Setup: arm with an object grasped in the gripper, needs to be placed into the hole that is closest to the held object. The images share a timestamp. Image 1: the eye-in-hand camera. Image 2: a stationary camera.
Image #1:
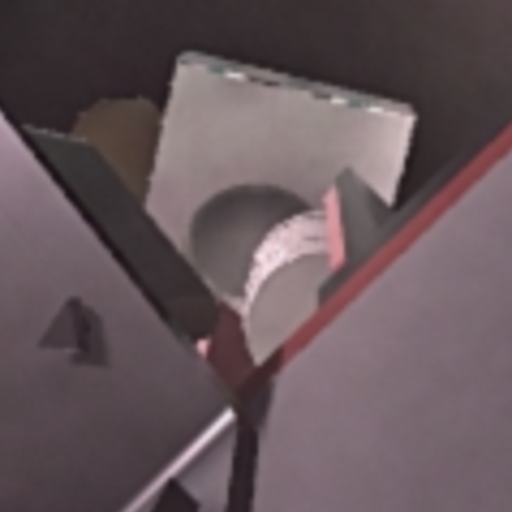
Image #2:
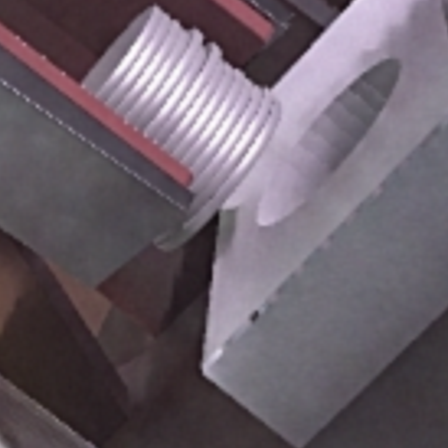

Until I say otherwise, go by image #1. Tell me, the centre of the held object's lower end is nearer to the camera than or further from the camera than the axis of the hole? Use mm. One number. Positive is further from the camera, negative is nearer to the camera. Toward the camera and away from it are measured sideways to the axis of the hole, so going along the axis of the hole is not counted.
+0.8
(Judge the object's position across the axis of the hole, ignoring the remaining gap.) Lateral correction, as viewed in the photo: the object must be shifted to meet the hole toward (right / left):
Left
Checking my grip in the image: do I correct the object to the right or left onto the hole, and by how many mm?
Left, 12.6 mm
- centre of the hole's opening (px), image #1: (254, 254)
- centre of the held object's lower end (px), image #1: (320, 280)
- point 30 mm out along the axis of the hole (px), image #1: (239, 313)
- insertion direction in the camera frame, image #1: [-0.02, -0.14, 0.99]
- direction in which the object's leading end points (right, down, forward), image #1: [-0.04, -0.14, 0.99]
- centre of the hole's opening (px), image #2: (327, 140)
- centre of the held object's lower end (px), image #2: (221, 175)
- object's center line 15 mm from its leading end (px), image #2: (133, 105)
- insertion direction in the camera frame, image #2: [0.77, 0.62, 0.10]
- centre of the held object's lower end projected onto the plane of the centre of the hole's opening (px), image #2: (263, 209)
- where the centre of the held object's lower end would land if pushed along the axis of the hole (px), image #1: (320, 267)
